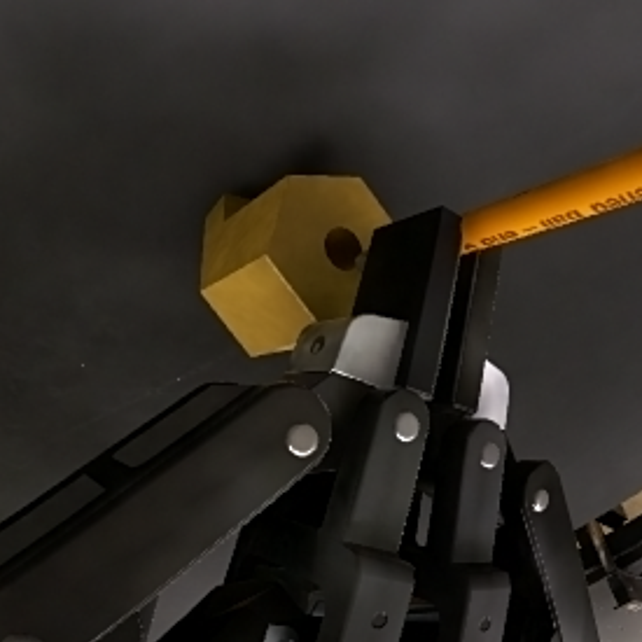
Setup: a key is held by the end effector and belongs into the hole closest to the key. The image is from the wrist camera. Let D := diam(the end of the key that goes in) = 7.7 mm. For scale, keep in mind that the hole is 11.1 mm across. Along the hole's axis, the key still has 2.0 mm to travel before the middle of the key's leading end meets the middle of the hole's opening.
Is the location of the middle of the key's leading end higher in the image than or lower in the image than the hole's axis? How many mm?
Lower, 5.5 mm
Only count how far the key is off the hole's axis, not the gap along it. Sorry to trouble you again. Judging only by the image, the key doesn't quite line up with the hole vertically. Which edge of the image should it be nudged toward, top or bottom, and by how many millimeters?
Top, 5.5 mm
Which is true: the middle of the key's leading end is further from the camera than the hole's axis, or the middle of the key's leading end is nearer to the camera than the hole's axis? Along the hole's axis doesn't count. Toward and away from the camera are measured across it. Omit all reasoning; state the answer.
Further
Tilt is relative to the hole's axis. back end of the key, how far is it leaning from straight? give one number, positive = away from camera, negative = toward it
-3.5°
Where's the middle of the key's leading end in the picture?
[363, 265]
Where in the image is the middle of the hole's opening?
[343, 248]
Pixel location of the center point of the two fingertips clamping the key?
[439, 229]
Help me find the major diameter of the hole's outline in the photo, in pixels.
46 px
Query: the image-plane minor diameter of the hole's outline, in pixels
35 px
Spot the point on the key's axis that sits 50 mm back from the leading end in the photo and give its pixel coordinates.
[530, 211]
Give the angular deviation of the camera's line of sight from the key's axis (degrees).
38.5°
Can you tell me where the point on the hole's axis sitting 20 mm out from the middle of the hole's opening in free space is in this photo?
[398, 221]
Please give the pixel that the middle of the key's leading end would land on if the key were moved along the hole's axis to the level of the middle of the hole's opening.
[358, 267]
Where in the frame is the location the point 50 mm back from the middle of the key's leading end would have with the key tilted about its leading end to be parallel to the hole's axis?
[530, 187]
